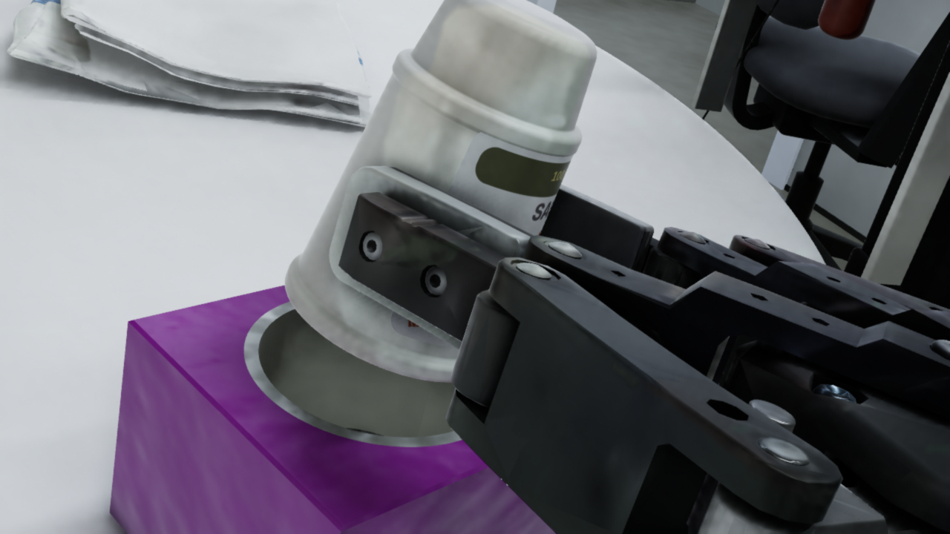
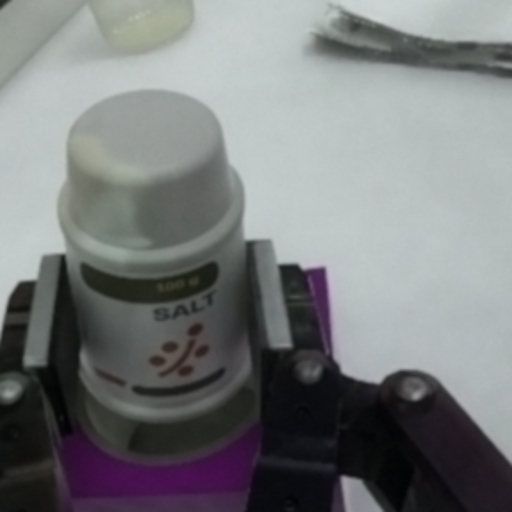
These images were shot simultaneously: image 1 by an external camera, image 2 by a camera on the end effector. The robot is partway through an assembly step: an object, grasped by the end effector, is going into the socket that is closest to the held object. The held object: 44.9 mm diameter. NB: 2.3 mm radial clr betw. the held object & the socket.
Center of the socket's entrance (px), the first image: (379, 362)
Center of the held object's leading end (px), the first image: (387, 322)
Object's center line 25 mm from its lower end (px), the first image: (434, 214)
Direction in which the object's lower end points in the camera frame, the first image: [-0.39, 0.86, 0.32]
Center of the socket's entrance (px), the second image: (175, 375)
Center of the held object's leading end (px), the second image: (165, 349)
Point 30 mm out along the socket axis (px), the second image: (142, 294)
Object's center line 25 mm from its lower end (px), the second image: (159, 281)
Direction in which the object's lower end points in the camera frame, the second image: [0.08, 0.73, 0.68]
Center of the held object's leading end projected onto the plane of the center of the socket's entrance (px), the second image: (175, 373)
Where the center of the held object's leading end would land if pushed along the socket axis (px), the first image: (378, 361)
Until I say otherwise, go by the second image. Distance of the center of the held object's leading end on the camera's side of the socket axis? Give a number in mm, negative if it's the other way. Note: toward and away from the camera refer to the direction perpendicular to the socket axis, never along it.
0
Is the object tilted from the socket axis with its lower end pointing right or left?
Left
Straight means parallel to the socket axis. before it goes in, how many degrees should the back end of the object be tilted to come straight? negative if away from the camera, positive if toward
-7°
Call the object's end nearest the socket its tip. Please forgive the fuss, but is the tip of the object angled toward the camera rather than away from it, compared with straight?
No
